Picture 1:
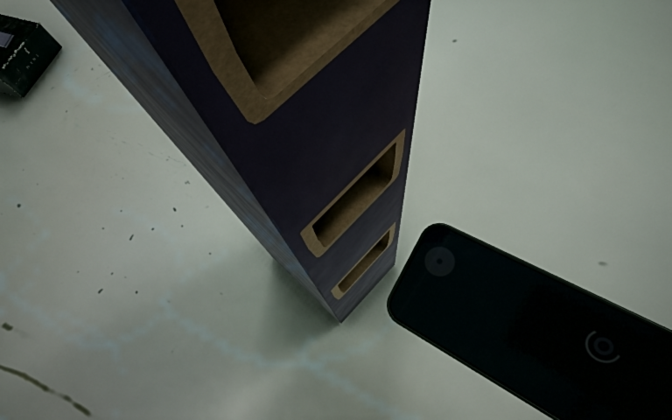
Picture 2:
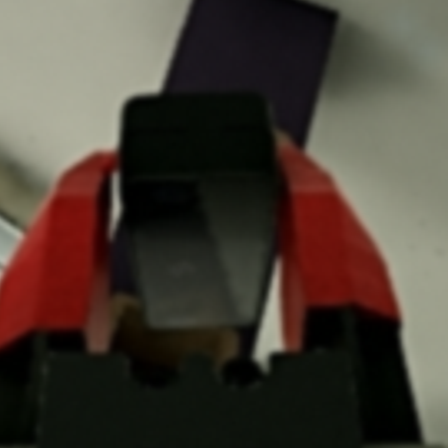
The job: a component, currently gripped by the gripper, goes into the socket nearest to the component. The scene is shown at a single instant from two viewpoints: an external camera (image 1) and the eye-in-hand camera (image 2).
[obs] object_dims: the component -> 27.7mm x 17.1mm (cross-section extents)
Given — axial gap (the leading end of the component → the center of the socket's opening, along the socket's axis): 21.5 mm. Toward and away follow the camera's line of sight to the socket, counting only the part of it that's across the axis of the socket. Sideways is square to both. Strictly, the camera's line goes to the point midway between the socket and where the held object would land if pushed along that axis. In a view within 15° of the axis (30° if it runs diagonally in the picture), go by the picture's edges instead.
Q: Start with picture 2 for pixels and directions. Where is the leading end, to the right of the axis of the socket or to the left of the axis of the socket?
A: right

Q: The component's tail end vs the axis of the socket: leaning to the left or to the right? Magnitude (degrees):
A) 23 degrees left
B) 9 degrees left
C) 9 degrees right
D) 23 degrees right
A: B

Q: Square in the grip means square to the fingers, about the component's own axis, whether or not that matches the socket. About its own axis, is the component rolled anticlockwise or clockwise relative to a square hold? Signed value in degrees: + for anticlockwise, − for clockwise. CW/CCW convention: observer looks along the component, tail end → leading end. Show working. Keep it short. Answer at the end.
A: Across its leading end, its midline runs from (149, 299) to (250, 295)
Square in the fingers, that would run from (149, 297) to (250, 296)
So it's rolled about 1° anticlockwise
Final answer: 1

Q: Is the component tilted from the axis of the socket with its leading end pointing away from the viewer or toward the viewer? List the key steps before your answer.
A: Leading end at (200, 297)
50 mm back along its center line: (198, 220)
If it were straight, that would be at (248, 205)
The difference has a component of 33.1 px toward the viewer
At about 4.27 px/mm, that's 33.1 / 4.27 = 7.8 mm
Its tail end leans asin(7.8 / 50) = 9° that way, so its leading end points away from the viewer
Final answer: away

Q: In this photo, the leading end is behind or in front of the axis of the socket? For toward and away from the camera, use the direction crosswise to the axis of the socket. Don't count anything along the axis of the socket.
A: behind

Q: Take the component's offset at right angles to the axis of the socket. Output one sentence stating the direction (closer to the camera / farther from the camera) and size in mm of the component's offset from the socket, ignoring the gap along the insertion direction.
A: The component is 8.9 mm farther from the camera.

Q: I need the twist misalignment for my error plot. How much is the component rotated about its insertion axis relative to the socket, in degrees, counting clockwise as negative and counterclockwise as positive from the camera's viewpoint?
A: 17°

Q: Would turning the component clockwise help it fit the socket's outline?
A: Yes.
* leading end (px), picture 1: (410, 266)
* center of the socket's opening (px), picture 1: (357, 199)
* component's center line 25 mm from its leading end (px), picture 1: (500, 315)
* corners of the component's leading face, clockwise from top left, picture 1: (427, 220), (435, 231), (395, 306), (381, 307)
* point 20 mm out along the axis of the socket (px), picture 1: (415, 246)
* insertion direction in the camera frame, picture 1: [-0.72, -0.61, 0.34]
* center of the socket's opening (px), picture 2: (165, 353)
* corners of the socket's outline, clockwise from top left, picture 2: (120, 301), (230, 336), (211, 407), (97, 370)
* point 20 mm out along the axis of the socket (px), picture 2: (179, 326)
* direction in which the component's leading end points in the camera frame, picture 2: [-0.01, 0.34, 0.94]
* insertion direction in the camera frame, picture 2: [-0.21, 0.40, 0.89]
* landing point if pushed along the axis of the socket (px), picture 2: (183, 327)
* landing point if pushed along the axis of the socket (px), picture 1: (352, 218)

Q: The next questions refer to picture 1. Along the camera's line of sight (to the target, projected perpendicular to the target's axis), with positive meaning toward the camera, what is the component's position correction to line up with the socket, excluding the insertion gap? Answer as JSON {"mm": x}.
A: {"mm": 7.5}

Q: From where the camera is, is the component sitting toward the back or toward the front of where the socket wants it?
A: back

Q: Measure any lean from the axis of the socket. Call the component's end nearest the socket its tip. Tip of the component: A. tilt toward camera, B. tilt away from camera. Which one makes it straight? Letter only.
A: A

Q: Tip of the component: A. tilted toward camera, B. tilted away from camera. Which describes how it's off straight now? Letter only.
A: B
